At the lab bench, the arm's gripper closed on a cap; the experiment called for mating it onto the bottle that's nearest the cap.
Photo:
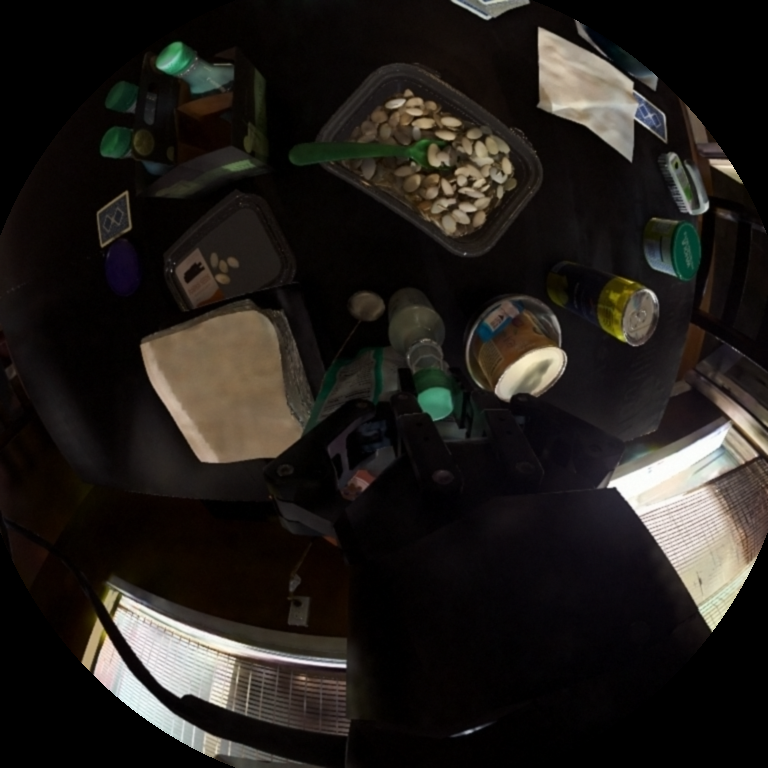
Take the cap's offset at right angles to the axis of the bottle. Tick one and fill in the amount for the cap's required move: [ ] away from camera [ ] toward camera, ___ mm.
Toward camera, 2.8 mm
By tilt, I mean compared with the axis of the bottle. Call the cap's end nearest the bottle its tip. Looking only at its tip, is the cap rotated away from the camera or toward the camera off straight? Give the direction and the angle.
Toward the camera, 5°
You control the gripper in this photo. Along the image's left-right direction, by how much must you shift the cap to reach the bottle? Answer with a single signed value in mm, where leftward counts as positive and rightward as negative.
-2.3 mm
